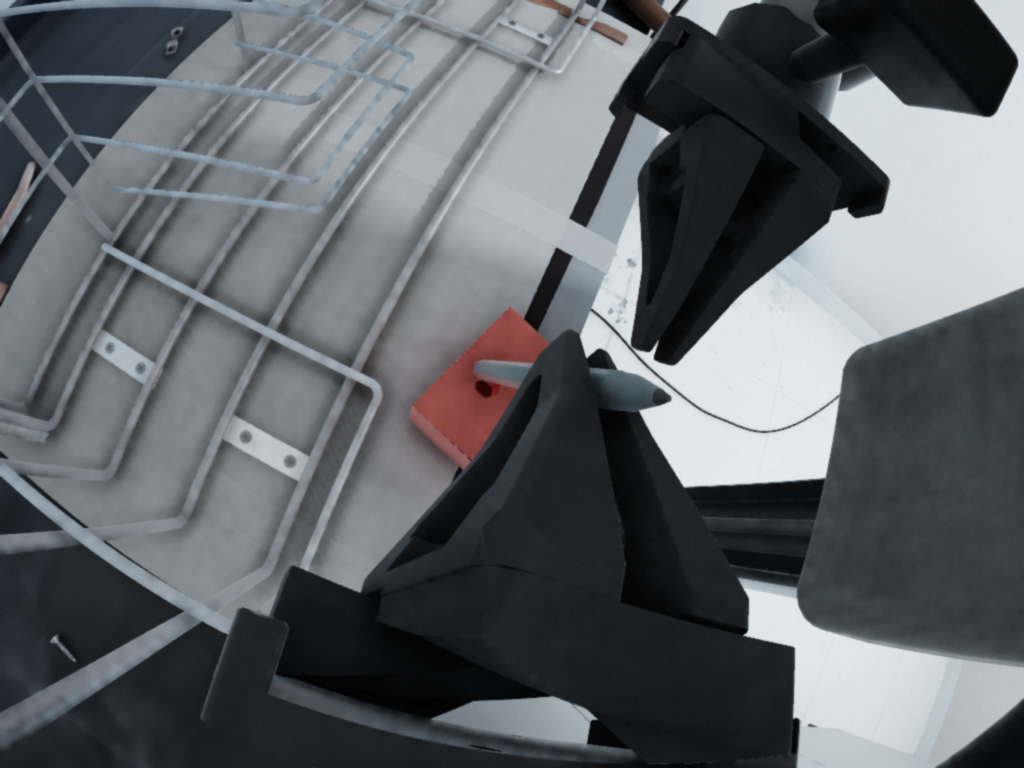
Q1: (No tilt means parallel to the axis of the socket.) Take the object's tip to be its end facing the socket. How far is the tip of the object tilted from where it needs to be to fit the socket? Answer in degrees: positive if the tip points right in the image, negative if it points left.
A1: -4°
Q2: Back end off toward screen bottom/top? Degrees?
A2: Toward screen bottom, 15°
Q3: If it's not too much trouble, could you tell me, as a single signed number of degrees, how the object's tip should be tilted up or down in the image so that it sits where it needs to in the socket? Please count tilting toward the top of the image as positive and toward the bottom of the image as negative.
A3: -15°
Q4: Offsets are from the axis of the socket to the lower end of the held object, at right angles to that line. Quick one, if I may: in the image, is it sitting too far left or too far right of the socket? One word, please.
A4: left
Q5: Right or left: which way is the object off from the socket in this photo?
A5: It's off to the left.
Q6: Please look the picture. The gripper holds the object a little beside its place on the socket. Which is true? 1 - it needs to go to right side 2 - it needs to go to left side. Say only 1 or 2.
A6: 1
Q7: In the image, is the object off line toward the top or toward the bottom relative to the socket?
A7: Toward the top
